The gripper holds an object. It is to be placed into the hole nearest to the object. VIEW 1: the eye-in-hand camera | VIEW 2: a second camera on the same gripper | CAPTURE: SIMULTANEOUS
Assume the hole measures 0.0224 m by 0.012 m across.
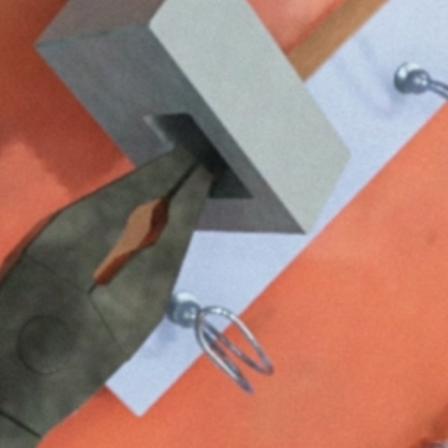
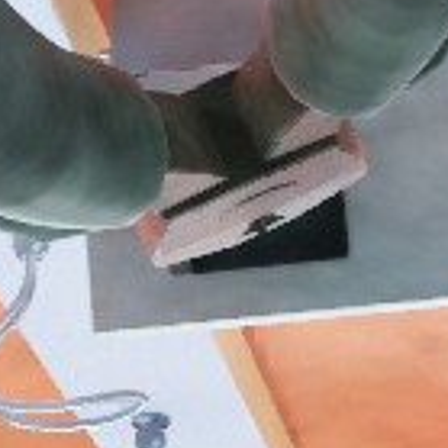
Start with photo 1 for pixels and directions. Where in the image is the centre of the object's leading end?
[193, 162]
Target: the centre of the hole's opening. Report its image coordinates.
[198, 157]
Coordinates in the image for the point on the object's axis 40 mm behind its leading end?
[48, 327]
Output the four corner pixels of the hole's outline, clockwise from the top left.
[141, 116], [188, 112], [255, 198], [208, 199]
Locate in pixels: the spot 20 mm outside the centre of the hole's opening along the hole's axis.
[144, 244]
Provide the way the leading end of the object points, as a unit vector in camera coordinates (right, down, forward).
[0.57, -0.62, 0.54]
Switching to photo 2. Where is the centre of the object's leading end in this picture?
[255, 215]
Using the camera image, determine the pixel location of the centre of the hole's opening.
[254, 217]
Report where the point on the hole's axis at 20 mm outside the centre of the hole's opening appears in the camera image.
[225, 204]
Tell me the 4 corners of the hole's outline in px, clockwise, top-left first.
[160, 179], [339, 158], [350, 258], [168, 277]
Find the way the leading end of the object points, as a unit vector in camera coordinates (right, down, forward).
[0.08, 0.30, 0.95]
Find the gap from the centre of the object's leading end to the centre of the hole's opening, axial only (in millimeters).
1.5 mm
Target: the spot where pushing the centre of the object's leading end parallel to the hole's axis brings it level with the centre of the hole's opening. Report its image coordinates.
[257, 216]
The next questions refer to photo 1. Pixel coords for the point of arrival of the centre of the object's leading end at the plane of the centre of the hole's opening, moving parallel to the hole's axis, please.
[197, 156]
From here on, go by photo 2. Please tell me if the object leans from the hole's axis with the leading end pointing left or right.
Left
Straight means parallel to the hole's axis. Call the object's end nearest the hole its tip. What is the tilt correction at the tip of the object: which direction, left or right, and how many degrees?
Right, 7°
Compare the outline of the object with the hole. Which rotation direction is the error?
Counterclockwise
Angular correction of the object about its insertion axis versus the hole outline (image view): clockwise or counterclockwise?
clockwise
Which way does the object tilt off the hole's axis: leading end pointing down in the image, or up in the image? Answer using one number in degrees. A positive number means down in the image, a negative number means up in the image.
+4
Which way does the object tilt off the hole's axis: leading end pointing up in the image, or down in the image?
Down
